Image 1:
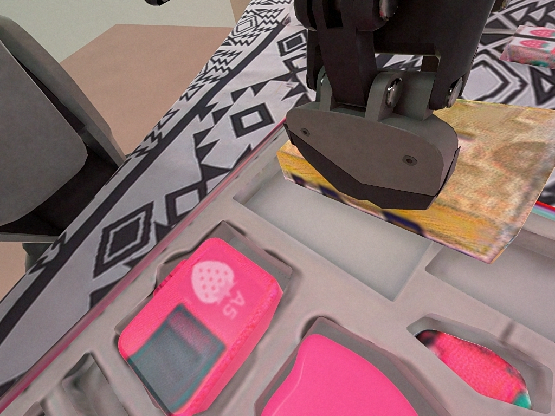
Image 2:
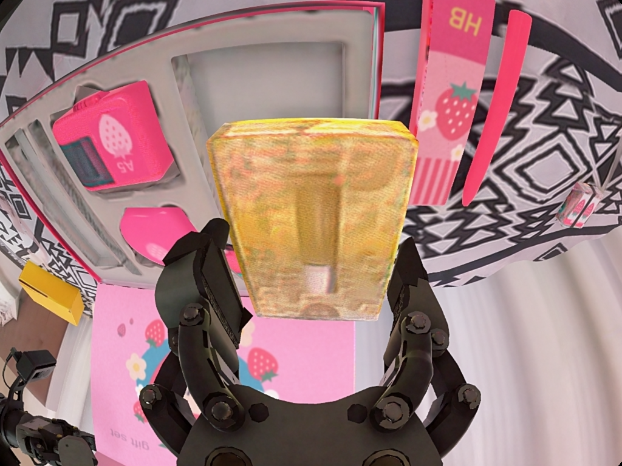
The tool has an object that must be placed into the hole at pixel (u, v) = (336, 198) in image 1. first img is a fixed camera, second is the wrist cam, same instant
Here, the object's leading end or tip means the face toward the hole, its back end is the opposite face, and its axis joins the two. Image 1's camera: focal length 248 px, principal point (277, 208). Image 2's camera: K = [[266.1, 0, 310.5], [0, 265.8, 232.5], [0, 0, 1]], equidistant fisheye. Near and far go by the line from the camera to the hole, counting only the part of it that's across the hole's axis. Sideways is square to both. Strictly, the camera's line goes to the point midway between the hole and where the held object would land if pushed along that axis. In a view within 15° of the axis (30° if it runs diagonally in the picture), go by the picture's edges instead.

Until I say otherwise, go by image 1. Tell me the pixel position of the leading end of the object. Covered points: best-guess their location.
(400, 167)

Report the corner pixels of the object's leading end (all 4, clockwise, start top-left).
(345, 113), (552, 152), (506, 271), (284, 178)

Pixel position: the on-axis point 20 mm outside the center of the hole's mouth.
(337, 181)

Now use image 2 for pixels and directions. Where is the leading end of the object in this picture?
(315, 227)

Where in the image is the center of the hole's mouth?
(269, 160)

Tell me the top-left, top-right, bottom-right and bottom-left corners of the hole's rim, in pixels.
(169, 58), (349, 36), (341, 237), (228, 237)

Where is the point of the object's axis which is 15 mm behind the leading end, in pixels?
(315, 246)

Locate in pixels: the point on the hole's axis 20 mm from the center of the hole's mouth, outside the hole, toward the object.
(263, 183)

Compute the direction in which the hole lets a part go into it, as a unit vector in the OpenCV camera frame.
[0.03, -0.75, 0.66]

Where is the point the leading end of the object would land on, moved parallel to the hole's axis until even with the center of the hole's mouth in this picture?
(316, 197)

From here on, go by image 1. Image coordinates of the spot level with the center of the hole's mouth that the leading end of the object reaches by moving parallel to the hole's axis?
(391, 191)

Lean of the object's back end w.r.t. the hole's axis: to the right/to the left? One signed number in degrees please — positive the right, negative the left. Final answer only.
-8

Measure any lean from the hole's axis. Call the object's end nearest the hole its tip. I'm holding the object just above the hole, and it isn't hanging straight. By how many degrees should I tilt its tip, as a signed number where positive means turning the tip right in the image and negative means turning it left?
-8°

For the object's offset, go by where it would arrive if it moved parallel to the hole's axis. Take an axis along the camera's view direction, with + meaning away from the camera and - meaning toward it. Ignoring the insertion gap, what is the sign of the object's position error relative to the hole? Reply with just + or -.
+

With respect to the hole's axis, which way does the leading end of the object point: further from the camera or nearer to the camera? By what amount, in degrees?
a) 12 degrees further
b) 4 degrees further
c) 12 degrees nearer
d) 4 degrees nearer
d

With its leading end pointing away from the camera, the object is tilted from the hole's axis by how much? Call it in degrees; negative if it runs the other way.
-4

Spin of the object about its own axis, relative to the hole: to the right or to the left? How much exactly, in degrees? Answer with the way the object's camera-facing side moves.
0 degrees
